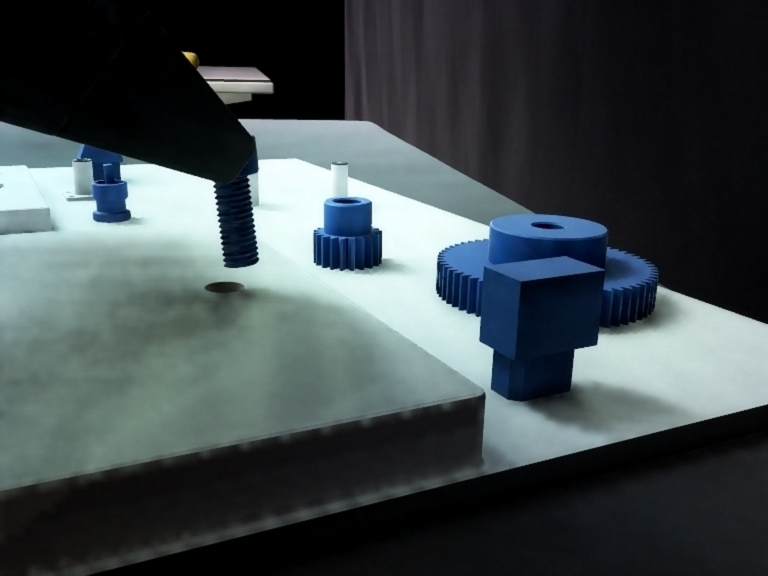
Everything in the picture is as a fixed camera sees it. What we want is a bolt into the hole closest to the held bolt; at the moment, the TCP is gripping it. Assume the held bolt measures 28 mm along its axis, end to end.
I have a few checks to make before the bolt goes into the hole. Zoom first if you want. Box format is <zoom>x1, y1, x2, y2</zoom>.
<zoom>150, 160, 350, 360</zoom>
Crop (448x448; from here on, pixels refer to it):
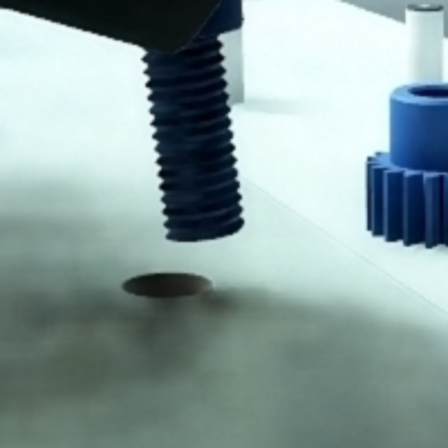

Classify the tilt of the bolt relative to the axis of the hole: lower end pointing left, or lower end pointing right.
right

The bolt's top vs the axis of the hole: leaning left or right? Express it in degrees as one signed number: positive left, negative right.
6

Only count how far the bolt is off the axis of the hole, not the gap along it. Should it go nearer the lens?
No

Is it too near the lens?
Yes
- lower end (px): (205, 231)
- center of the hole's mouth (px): (167, 284)
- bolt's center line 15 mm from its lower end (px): (186, 85)
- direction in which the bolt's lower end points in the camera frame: [0.07, 0.96, 0.28]
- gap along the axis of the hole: 6.1 mm
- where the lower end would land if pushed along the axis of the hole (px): (207, 289)
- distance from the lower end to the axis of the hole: 4.6 mm
